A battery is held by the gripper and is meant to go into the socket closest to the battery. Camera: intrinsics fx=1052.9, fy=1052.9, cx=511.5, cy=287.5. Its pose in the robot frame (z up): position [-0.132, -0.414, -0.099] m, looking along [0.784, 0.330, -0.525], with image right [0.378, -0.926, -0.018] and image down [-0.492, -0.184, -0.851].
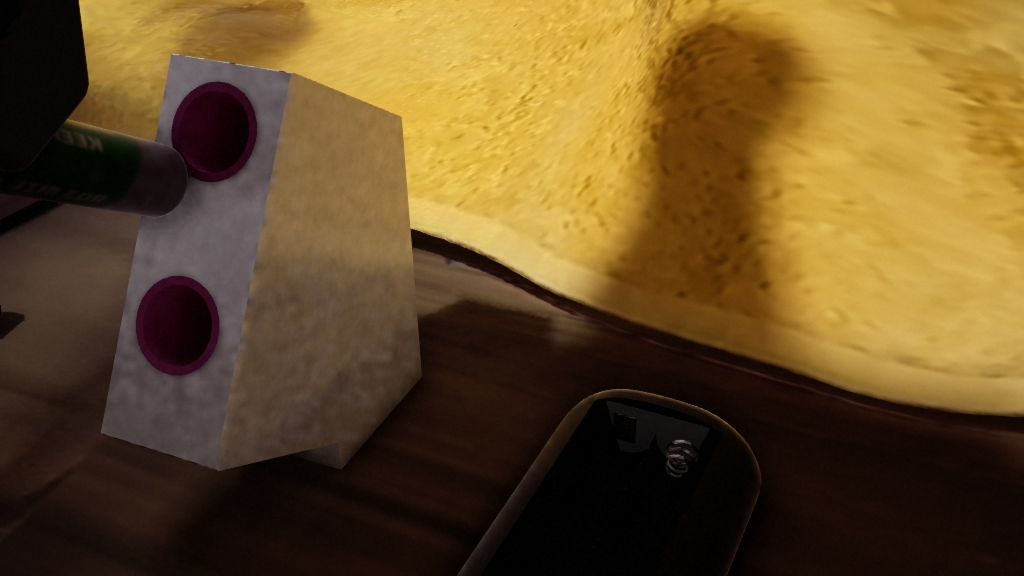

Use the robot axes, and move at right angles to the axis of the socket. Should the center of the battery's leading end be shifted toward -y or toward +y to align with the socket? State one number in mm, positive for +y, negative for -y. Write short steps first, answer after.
Move toward the bottom of the picture ≈ -8.5 mm, along [-0.52, 0.04, -0.85]
Move further from the camera ≈ -3.2 mm, along [0.02, 1.00, 0.04]
y: -8.5 × 0.04 + -3.2 × 1.0 = -3.5 mm
=> -3.5
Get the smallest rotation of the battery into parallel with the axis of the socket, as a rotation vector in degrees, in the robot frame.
[0, -1, 0]
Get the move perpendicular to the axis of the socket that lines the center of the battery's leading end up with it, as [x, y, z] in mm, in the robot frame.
[4.3, -3.5, 7.1]
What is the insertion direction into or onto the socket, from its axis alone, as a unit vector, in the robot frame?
[0.85, 0.00, -0.52]
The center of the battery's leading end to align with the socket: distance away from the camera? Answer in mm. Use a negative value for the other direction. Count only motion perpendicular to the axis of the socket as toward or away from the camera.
-3.2
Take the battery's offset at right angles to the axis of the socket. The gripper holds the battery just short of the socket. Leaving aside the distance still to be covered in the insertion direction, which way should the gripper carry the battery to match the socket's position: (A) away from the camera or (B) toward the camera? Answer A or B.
B
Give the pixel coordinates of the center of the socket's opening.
(213,131)
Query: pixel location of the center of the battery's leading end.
(159,181)
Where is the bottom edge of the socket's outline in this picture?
(205,172)
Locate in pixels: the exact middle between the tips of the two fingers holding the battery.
(8,123)
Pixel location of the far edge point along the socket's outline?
(179,124)
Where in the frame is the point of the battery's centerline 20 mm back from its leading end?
(53,159)
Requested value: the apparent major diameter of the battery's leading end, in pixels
73 px
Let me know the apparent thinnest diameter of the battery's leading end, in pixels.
61 px
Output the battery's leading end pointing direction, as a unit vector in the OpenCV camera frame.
[0.33, 0.04, 0.94]
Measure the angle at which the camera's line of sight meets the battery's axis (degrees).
38°
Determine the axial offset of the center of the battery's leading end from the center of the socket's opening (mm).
5.3 mm
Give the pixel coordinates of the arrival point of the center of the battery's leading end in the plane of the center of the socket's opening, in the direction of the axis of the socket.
(183,185)
